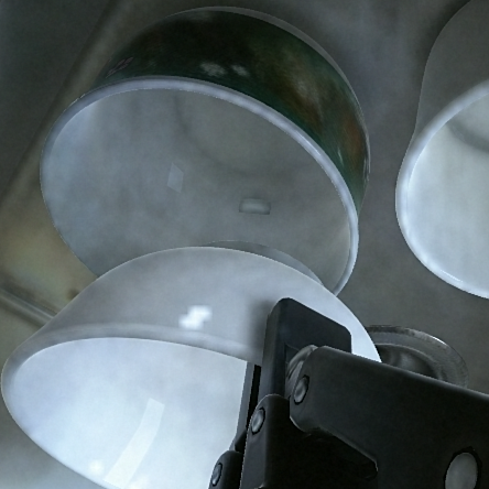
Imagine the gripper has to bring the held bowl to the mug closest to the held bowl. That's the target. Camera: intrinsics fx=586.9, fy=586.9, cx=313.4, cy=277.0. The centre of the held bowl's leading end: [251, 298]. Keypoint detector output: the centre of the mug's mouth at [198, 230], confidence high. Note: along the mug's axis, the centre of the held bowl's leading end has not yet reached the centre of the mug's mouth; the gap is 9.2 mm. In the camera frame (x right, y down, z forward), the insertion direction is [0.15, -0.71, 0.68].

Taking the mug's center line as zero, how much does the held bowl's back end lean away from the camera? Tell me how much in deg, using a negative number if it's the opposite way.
2
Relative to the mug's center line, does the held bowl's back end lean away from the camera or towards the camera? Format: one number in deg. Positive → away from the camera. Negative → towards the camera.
2
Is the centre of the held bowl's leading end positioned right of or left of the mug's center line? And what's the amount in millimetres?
right, 28 mm
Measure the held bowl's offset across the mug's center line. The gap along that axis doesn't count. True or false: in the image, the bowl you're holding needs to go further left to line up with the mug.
True
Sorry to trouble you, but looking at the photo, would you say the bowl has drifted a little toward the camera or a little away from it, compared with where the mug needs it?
away
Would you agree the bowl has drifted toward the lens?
No
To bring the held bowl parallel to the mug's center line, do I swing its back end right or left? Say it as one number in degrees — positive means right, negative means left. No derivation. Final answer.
0
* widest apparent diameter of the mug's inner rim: 316 px
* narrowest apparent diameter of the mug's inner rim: 218 px
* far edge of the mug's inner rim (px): [172, 317]
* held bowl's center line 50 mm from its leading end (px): [215, 412]
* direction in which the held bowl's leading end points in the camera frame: [0.17, -0.73, 0.66]
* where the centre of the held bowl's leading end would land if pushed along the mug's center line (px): [257, 281]
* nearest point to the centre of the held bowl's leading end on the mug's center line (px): [190, 247]
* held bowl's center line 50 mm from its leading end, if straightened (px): [217, 410]
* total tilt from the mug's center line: 2°
